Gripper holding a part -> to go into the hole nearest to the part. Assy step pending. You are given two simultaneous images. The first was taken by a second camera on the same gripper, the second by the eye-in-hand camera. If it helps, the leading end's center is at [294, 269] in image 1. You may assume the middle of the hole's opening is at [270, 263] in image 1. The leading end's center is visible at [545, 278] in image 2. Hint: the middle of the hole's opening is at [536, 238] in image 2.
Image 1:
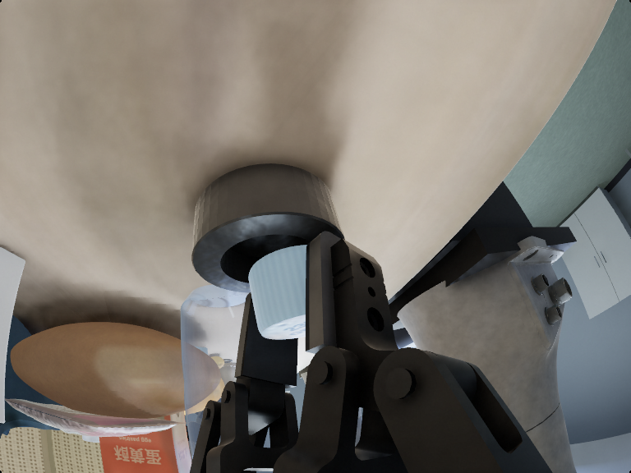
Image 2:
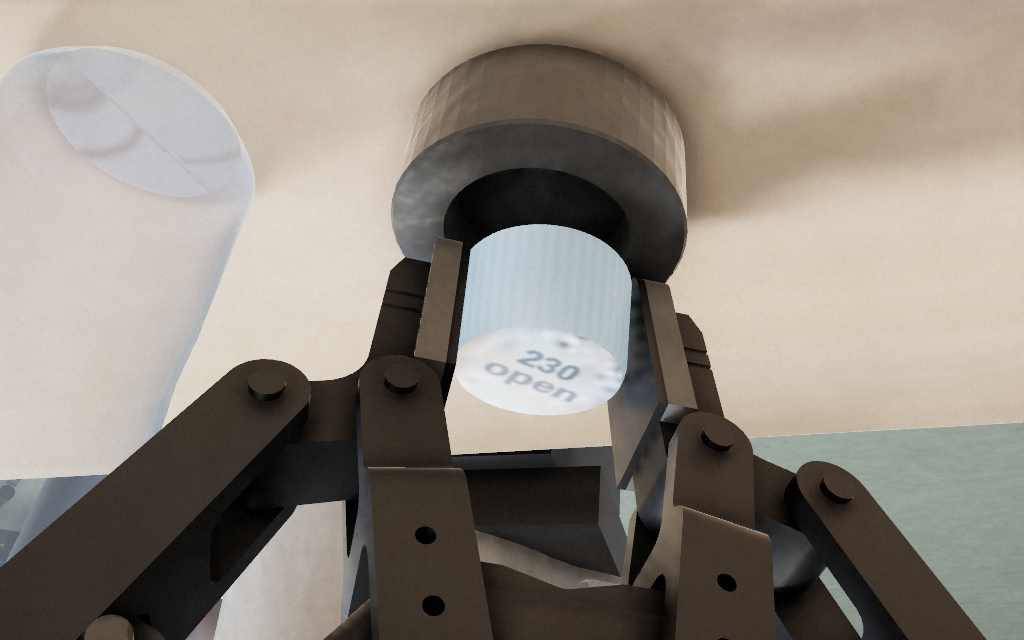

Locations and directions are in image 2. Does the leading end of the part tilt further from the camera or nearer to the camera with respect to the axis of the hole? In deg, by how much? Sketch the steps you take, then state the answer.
If it were straight, the part would be seen about 50° from end-on
It's seen about 53° from end-on
Its back end leans 53 - 50 = 3° further from the camera, so its leading end points nearer to the camera
Answer: nearer, 3 degrees

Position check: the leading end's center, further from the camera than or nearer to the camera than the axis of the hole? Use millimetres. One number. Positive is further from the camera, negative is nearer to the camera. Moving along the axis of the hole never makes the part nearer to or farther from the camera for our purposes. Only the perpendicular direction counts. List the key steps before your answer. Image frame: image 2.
Image 2: leading end at [545, 278], hole at [536, 238]
Image 1: leading end at [294, 269], hole at [270, 263]
Let g be the gap along the axis, d the offset away from image 2's camera, and s the offset to the right in image 2
s ≈ 2.5 mm
In image 2 it looks 7.7 mm out along the axis: 0.74 g + 0.68 d - 0.01 s = 7.7
In image 1 it looks 8.5 mm across the axis (right is positive): 0.9 d + 0.44 s = 8.5
Solving: g = 2.9 mm, d = 8.2 mm
Answer: 8.2
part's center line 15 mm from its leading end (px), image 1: [302, 307]
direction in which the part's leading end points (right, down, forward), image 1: [-0.23, -0.82, 0.52]
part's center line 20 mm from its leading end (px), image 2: [537, 364]
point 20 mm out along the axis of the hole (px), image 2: [527, 320]
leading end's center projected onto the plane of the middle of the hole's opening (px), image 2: [546, 267]
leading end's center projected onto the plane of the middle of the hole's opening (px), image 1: [292, 261]

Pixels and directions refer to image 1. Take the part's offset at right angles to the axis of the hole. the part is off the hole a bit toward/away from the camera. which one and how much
away, 1.7 mm
